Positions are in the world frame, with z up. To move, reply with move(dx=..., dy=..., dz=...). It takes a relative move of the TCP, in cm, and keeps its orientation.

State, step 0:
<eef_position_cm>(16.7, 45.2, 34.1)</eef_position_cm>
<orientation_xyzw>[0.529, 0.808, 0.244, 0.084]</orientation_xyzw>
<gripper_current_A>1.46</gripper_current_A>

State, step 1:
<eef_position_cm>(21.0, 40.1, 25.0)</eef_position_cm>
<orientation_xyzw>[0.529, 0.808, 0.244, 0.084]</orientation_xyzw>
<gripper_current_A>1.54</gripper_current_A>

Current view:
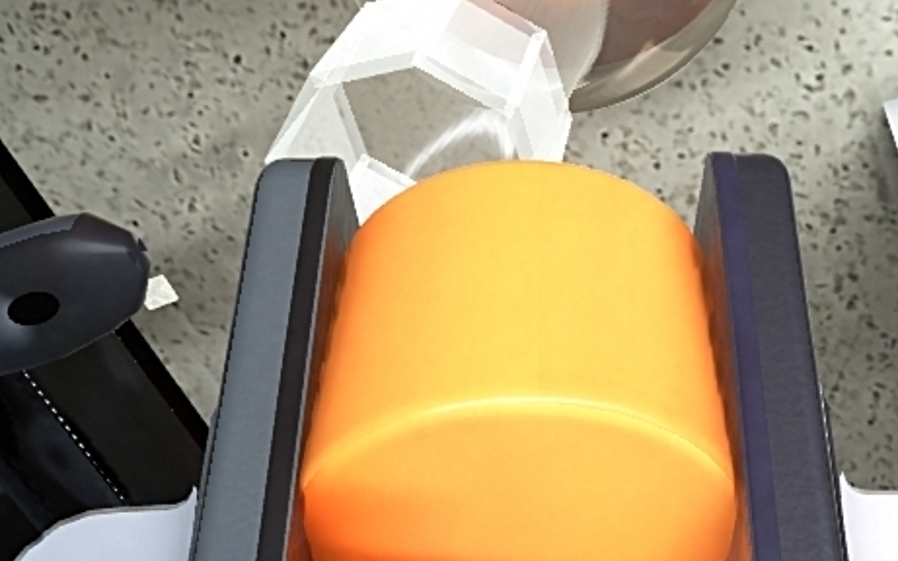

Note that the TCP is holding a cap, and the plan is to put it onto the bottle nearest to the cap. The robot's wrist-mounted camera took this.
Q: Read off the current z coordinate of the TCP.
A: 25.0 cm
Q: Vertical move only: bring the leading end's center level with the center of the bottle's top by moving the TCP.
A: move(dx=0.0, dy=0.0, dz=-0.8)
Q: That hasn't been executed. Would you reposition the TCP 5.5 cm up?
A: move(dx=0.0, dy=0.0, dz=5.5)
